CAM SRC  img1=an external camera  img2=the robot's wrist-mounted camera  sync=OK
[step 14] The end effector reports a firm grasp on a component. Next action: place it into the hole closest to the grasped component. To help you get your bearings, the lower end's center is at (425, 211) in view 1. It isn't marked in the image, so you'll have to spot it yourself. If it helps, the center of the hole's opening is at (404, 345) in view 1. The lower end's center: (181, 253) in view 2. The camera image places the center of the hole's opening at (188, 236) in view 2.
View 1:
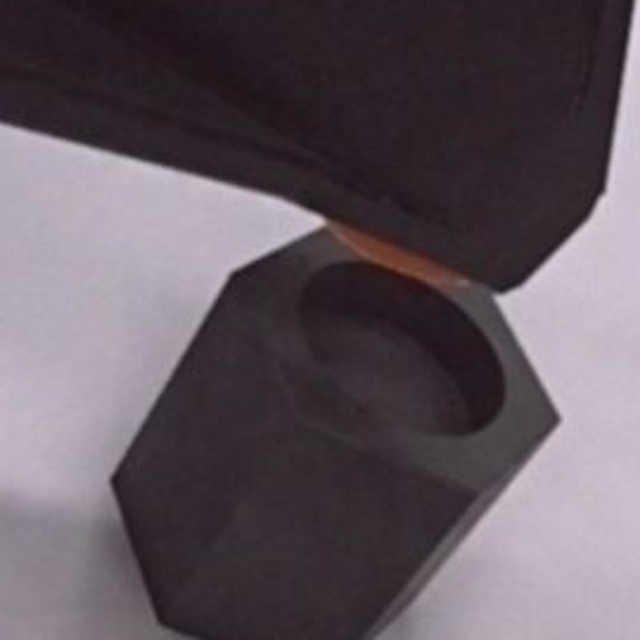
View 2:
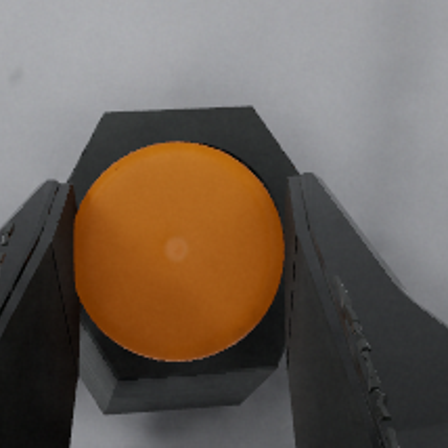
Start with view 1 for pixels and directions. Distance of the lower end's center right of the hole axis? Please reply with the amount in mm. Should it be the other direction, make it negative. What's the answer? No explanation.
-5
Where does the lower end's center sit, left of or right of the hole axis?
Left
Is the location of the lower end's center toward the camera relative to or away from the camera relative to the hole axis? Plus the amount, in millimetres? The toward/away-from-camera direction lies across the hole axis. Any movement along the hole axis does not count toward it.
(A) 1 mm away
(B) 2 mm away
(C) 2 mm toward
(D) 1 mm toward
C
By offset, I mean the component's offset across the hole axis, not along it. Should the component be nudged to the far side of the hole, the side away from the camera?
Yes
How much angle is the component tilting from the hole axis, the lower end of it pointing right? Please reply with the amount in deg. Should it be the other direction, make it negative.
13
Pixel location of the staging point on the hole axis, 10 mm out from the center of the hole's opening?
(456, 271)
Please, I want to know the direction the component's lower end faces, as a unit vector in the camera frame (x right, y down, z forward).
[-0.29, 0.78, 0.56]
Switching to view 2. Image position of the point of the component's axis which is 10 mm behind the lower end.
(176, 249)
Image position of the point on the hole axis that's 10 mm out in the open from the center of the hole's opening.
(197, 214)
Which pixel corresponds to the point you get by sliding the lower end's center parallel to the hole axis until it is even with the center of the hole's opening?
(169, 281)
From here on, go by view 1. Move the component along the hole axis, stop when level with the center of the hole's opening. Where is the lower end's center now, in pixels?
(350, 322)
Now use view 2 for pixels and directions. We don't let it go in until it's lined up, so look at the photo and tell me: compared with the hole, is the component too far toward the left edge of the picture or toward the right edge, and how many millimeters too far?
Toward the left edge, 2 mm
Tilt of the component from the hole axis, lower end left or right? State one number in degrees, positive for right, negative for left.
8
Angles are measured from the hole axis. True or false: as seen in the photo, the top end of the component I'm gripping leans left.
True
